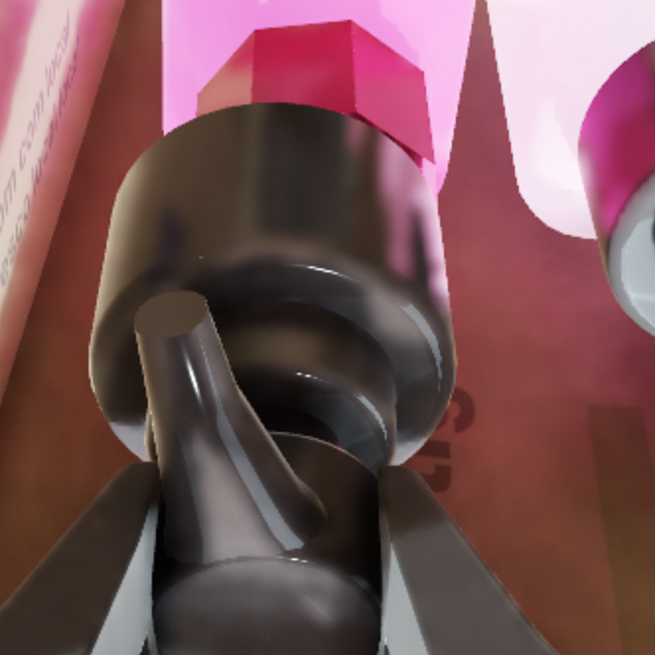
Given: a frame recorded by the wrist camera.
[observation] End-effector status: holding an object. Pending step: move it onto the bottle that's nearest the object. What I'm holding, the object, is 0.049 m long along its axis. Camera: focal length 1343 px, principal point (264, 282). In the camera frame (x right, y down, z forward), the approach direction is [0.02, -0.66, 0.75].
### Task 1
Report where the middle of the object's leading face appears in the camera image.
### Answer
(275, 239)
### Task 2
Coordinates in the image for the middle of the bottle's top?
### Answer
(315, 216)
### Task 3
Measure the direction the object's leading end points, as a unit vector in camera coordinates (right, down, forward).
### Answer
[0.02, -0.66, 0.75]
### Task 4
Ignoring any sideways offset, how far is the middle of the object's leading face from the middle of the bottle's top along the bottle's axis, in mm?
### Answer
9 mm
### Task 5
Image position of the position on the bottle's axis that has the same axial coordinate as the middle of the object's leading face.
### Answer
(315, 266)
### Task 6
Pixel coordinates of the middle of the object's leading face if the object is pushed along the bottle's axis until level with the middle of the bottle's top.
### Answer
(276, 190)
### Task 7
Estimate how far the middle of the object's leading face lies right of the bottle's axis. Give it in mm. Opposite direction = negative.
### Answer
-4
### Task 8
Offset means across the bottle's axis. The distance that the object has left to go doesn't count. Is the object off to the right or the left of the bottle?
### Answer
It's off to the left.
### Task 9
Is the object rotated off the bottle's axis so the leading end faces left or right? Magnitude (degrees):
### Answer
0°
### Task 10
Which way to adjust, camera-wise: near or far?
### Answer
Far.
